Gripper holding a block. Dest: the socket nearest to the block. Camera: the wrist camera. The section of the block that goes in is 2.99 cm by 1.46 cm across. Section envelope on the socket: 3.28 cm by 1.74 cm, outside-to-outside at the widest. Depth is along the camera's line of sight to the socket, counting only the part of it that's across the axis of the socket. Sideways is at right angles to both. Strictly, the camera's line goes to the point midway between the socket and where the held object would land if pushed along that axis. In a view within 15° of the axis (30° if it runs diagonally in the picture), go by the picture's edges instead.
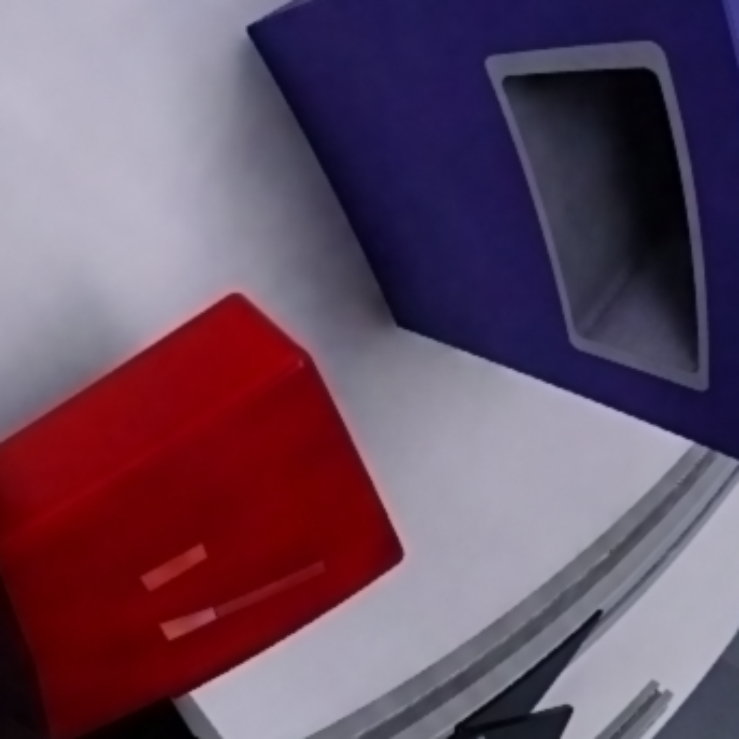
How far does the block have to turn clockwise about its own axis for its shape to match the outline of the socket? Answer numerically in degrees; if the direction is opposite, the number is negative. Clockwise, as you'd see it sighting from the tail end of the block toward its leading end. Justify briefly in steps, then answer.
Across its leading end, its midline runs from x=276, y=308 to x=375, y=518
Matched to the socket, that would run from x=272, y=304 to x=379, y=523
So it's rolled about 4° clockwise
=> -4
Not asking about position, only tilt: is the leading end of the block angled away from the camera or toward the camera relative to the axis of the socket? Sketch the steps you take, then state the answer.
If it were straight, the block would be seen about 76° from end-on
It's seen about 81° from end-on
Its tail end leans 81 - 76 = 5° away from the camera, so its leading end points toward the camera
=> toward
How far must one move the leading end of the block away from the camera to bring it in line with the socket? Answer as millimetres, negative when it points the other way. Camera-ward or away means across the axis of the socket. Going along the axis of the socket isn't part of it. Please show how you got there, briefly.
Leading end at x=335, y=429, socket at x=614, y=229
Gap along the axis ≈ 31.9 mm
Pushed straight in, it lands at x=533, y=236
Its miss has a component of 62.3 px away from the camera
Scale that way ≈ 6.16 px/mm
Offset = 62.3 / 6.16 = 10.1 mm
=> -10.1
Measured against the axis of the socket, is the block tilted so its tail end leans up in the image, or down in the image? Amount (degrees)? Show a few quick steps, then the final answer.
Leading end at x=335, y=429
30 mm back along its center line: x=63, y=593
If it were straight, that would be at x=77, y=630
The difference has a component of 40.4 px up in the image
At about 10.53 px/mm, that's 40.4 / 10.53 = 3.8 mm
Its tail end leans asin(3.8 / 30) = 7° that way, so its leading end points down in the image
=> up, 7°
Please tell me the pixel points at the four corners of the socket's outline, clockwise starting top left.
x=498, y=76, x=656, y=67, x=699, y=375, x=575, y=335
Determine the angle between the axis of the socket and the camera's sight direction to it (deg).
45°
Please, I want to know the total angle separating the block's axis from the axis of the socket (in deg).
9°
